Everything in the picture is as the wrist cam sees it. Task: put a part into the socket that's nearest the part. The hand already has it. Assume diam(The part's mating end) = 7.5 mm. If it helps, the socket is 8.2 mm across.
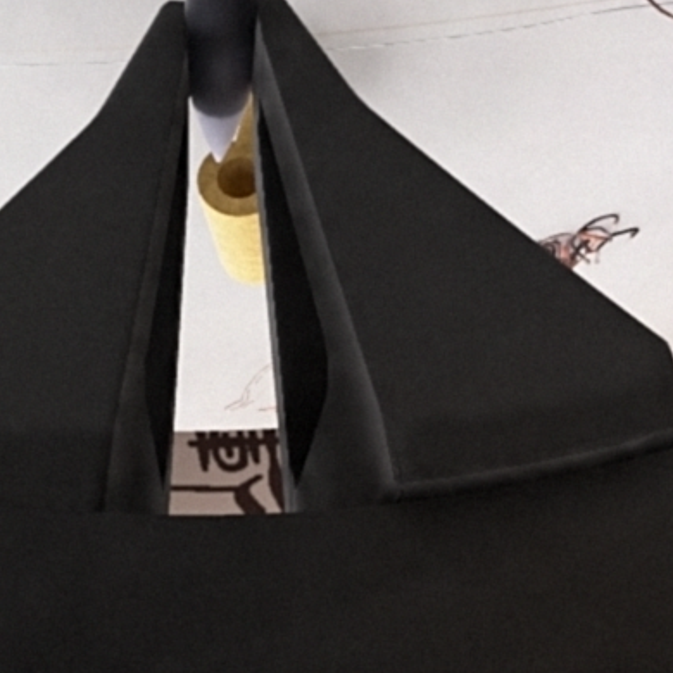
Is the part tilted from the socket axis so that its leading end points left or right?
Left

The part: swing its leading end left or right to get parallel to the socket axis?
Right

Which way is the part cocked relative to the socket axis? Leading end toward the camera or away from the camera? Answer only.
Away

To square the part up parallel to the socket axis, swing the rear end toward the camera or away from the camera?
Away

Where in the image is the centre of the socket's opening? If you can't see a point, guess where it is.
x=240, y=177

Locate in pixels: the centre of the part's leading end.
x=218, y=160

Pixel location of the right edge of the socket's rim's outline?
x=263, y=172

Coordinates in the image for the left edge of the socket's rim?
x=216, y=182

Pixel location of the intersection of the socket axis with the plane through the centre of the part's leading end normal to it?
x=235, y=156

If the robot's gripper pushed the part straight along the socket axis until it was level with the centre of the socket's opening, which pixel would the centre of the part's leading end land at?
x=223, y=181

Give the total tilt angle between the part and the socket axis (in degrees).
7°
